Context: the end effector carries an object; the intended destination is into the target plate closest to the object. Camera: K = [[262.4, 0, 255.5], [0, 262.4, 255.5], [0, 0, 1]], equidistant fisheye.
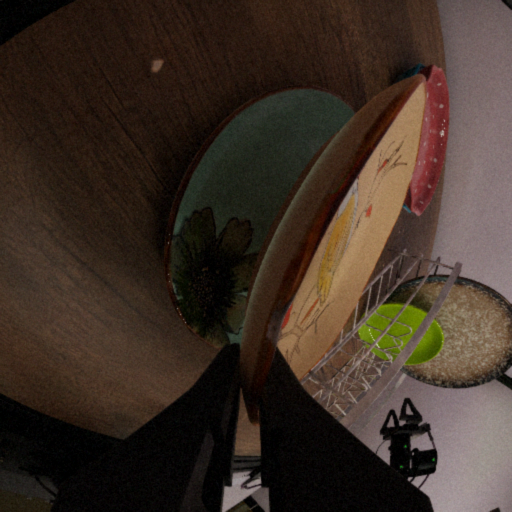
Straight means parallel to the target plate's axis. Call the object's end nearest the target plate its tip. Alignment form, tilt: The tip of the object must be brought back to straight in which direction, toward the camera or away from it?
The tip must be brought back 16.0° away from the camera.
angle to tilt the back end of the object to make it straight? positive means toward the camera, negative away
+16.0°
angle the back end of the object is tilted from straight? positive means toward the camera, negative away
-16.0°
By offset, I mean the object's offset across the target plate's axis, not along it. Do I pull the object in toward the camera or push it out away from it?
Push it out away from the camera, 22.7 mm.
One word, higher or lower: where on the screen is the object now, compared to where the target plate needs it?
higher
